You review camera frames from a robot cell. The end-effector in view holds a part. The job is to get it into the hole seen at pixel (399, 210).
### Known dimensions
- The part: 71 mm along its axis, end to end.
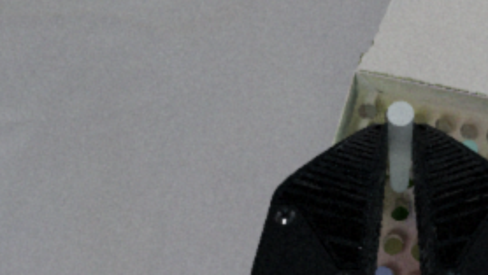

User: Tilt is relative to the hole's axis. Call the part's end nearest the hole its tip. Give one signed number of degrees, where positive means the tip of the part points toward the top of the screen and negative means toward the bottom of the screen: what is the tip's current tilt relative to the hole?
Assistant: -6
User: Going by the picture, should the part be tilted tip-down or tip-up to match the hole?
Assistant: tip-up
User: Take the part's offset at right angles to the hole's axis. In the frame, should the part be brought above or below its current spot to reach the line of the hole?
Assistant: Below
